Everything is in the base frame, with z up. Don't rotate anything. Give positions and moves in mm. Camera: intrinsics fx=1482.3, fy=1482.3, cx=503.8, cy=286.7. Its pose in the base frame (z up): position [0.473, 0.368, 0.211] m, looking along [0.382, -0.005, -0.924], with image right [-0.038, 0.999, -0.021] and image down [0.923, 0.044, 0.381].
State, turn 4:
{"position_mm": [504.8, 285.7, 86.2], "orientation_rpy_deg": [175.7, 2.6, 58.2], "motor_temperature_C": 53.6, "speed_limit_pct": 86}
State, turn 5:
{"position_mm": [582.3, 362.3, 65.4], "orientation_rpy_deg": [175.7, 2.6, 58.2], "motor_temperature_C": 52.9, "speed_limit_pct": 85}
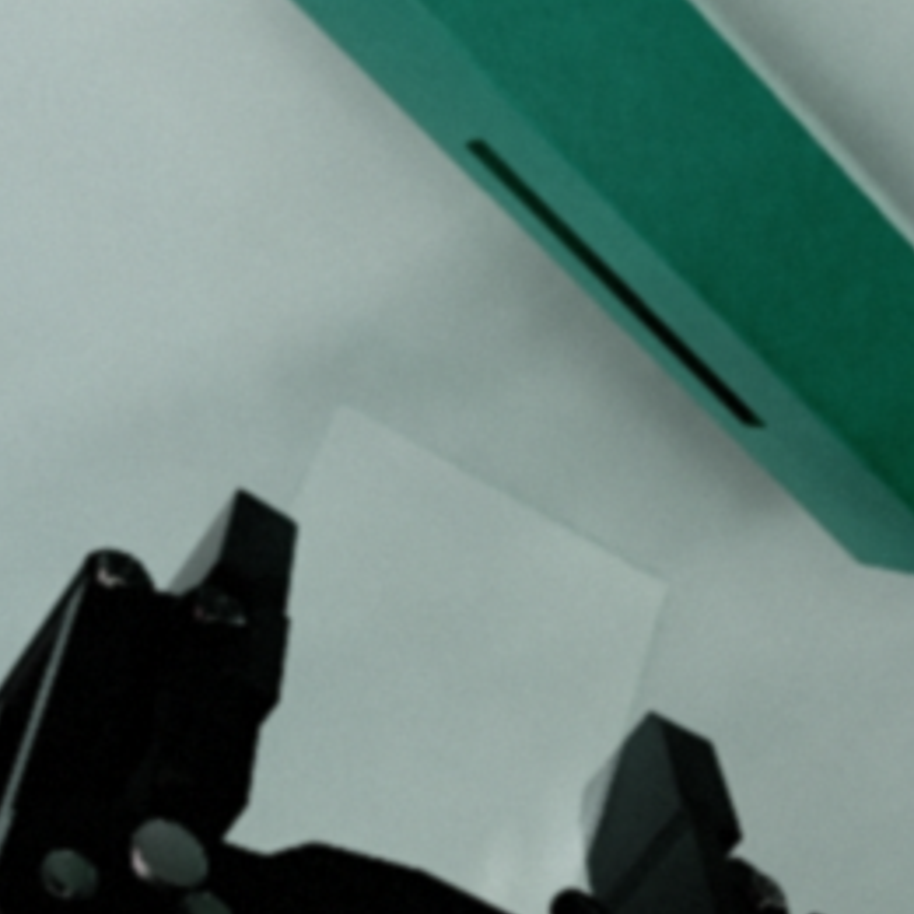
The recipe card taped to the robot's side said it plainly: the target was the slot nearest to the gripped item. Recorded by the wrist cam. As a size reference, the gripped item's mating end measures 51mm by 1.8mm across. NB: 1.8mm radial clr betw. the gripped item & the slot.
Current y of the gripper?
362.3

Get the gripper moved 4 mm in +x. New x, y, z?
[586.3, 362.3, 65.4]

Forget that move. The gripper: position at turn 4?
[504.8, 285.7, 86.2]

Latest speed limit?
85%
